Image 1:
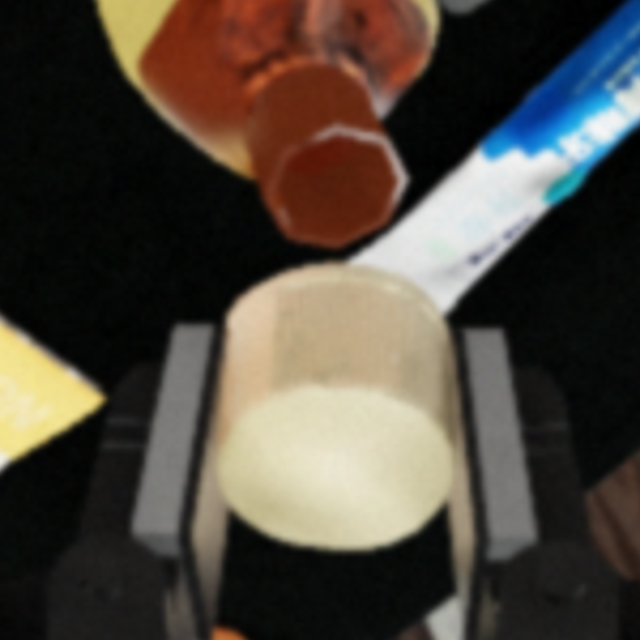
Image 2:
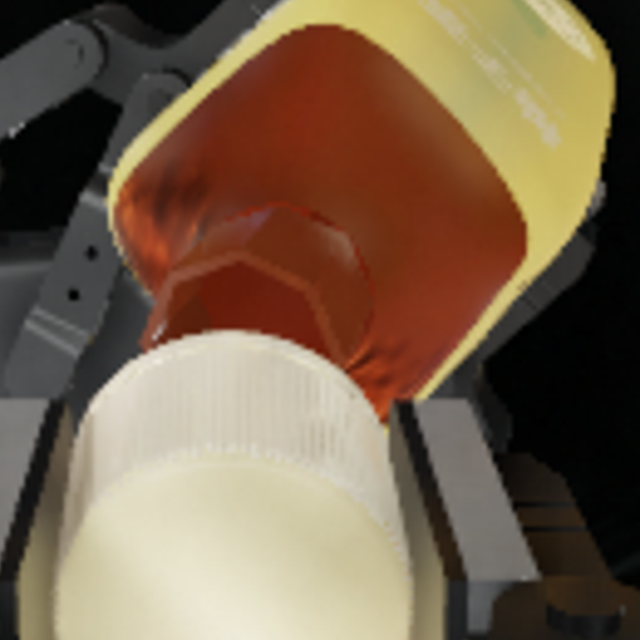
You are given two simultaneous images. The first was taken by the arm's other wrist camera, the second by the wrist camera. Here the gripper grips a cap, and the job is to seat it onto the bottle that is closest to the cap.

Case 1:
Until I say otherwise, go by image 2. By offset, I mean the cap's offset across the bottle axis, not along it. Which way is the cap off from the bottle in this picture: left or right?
right
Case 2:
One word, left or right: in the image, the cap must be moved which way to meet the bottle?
left
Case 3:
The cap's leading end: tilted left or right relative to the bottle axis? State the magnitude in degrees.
left, 14°
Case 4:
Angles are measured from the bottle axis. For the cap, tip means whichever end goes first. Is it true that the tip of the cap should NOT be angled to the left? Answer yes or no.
yes
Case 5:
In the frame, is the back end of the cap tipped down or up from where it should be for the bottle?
down
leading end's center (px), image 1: (337, 345)
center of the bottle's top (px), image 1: (336, 189)
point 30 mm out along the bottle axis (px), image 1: (382, 302)
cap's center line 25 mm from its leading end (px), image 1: (334, 474)
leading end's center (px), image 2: (234, 479)
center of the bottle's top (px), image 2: (240, 350)
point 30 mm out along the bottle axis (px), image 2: (170, 448)
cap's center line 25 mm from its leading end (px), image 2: (234, 619)
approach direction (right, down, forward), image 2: [0.25, -0.20, 0.95]
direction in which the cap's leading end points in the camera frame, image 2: [0.01, -0.25, 0.97]
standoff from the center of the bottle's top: 37.1 mm
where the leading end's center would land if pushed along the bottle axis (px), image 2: (310, 351)
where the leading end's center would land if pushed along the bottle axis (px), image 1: (286, 198)
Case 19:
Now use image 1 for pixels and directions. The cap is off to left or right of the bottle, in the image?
Left
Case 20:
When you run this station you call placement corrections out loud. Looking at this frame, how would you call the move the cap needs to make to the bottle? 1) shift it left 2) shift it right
2
